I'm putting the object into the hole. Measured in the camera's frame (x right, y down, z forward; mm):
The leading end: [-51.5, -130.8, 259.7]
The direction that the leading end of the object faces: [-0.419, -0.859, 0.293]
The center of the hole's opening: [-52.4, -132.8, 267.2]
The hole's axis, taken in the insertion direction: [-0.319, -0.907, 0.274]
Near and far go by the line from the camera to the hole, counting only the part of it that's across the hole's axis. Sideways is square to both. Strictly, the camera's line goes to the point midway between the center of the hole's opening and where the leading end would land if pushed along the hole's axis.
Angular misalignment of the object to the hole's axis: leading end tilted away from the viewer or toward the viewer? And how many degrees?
away, 1°

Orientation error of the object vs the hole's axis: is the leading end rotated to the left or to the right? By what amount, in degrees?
left, 6°

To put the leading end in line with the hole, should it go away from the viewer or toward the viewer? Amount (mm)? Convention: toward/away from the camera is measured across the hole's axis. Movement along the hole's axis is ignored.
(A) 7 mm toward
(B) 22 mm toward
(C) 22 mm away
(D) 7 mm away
D
